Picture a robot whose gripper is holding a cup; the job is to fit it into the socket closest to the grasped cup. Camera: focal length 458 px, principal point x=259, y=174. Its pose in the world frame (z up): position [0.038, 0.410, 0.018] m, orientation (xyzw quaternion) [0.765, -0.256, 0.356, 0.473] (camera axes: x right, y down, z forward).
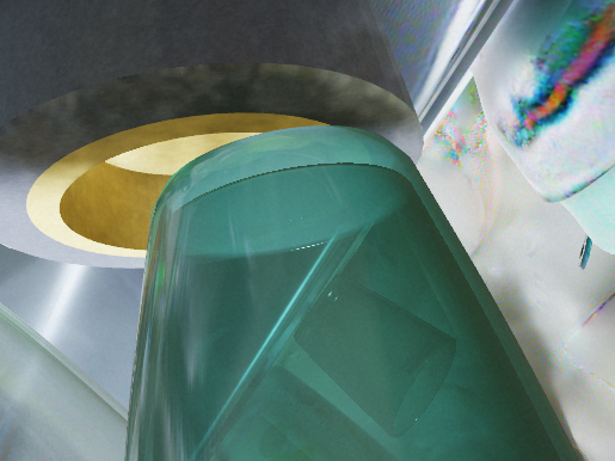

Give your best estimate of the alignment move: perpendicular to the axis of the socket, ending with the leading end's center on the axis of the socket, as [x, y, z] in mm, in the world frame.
[-13.3, -7.2, -12.0]

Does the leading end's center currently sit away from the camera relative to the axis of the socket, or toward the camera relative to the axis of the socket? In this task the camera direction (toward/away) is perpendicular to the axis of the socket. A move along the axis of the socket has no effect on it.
toward

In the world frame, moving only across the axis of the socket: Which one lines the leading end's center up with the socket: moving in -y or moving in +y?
-y

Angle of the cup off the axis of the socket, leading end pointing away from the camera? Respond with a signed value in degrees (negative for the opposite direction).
-1

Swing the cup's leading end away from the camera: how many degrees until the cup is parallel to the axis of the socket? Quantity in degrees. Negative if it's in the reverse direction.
1

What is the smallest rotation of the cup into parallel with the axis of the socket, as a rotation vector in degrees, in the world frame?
[-1, 0, -1]
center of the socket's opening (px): x=209, y=205
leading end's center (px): x=280, y=186
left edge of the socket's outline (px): x=71, y=229
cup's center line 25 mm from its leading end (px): x=301, y=292
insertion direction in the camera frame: [-0.17, -0.89, 0.42]
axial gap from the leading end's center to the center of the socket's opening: 1 mm
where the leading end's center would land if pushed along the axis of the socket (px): x=279, y=181
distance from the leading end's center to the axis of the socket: 19 mm
